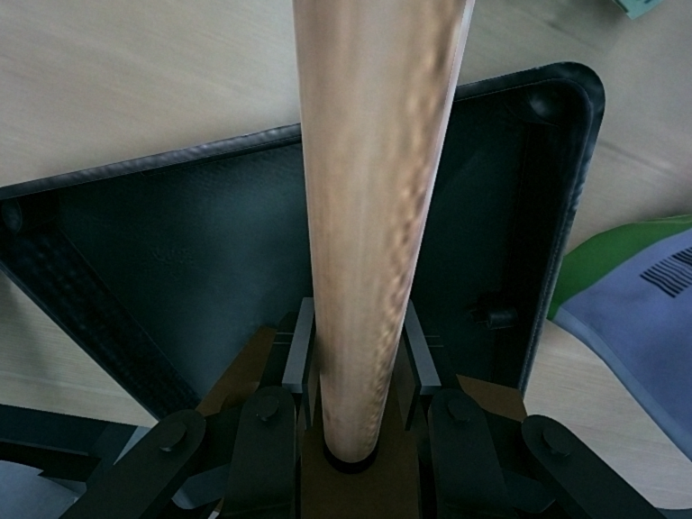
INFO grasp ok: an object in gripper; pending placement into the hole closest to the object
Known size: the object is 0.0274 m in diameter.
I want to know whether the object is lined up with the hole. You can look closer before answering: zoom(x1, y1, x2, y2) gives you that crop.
zoom(270, 270, 510, 510)
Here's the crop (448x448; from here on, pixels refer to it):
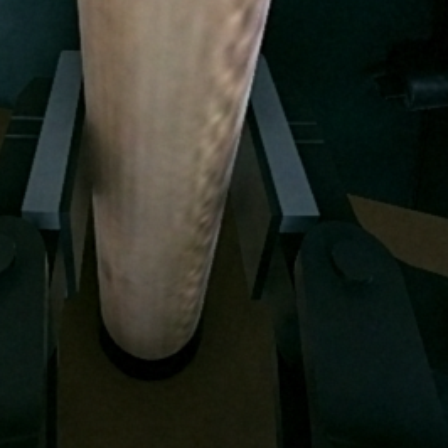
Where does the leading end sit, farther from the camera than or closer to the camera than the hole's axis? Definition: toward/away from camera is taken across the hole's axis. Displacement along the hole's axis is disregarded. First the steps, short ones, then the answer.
Leading end at (150, 301), hole at (149, 315)
Gap along the axis ≈ 1.5 mm
Pushed straight in, it lands at (150, 303)
Its miss has a component of 11.5 px farther from the camera
Scale that way ≈ 3.95 px/mm
Offset = 11.5 / 3.95 = 2.9 mm
Answer: Farther
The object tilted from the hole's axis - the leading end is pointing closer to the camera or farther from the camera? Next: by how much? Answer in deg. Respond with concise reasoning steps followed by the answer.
Leading end at (150, 301)
50 mm back along its center line: (157, 204)
If it were straight, that would be at (160, 185)
The difference has a component of 18.6 px closer to the camera
At about 4.03 px/mm, that's 18.6 / 4.03 = 4.6 mm
Its rear end leans asin(4.6 / 50) = 5° that way, so its leading end points farther from the camera
Answer: 5° farther
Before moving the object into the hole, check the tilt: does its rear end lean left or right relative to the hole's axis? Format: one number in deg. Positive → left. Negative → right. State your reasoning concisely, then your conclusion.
Leading end at (150, 301)
50 mm back along its center line: (157, 204)
If it were straight, that would be at (160, 185)
The difference has a component of 1.4 px left
At about 4.55 px/mm, that's 1.4 / 4.55 = 0.3 mm
Its rear end leans asin(0.3 / 50) = 0° that way
Answer: 0
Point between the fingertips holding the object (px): (160, 108)
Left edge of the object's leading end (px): (101, 294)
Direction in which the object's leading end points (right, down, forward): [-0.02, 0.81, 0.59]
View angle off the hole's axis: 25°
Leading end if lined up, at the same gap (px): (149, 312)
